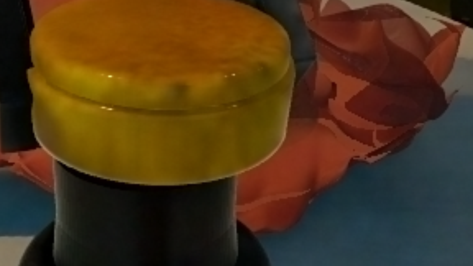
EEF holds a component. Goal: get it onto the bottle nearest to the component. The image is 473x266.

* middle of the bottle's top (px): (146, 142)
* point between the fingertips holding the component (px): (157, 114)
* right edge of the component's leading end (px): (285, 120)
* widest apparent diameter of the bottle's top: 188 px
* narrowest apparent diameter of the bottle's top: 89 px
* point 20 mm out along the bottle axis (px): (145, 30)
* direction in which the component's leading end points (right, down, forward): [-0.06, 0.85, 0.52]
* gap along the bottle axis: 7 mm
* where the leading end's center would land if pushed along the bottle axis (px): (161, 158)
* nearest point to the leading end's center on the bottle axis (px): (146, 103)
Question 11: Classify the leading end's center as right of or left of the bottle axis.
right
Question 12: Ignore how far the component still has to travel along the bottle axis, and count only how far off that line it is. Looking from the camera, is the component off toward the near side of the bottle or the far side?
Near side
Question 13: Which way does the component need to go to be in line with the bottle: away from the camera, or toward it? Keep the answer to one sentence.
It needs to go away from the camera.
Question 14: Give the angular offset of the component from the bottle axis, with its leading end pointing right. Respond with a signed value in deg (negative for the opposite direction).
0
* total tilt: 0°
